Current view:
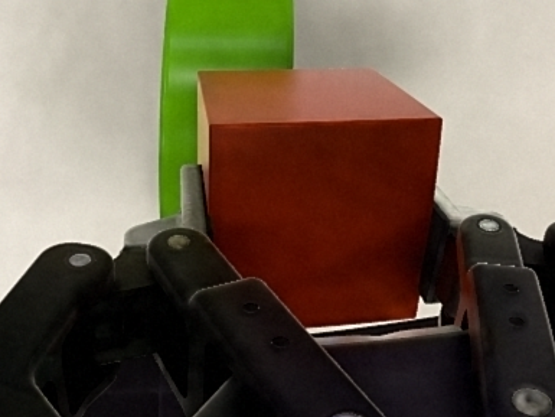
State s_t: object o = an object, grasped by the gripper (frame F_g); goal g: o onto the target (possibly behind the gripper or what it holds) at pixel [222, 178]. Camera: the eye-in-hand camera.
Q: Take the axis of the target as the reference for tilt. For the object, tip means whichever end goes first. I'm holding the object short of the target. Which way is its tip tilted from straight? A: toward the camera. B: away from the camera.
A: B
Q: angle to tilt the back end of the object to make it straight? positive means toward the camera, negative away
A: -7°
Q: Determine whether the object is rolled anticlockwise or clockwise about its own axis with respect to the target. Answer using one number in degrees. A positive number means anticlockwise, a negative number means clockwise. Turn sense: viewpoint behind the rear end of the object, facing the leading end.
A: 2
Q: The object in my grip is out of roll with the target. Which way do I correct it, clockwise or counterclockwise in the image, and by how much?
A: Clockwise, by 2°.
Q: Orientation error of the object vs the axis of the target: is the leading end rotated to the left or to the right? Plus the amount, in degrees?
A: 7° left
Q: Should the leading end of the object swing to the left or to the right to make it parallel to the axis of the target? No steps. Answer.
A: right
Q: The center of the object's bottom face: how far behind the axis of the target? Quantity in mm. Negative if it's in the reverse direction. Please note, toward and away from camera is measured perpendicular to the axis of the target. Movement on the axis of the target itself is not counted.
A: -13
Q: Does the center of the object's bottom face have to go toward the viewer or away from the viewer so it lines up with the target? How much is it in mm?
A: 13 mm away
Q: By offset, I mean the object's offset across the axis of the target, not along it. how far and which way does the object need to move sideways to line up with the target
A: 19 mm left
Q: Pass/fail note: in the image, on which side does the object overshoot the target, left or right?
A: Right
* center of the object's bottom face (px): (284, 154)
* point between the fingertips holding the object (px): (295, 187)
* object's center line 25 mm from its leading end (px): (300, 186)
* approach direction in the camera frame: [0.11, -0.36, 0.93]
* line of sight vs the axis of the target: 28°
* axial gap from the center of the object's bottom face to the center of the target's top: 9 mm
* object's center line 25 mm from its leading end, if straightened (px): (288, 196)
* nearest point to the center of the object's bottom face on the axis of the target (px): (221, 192)
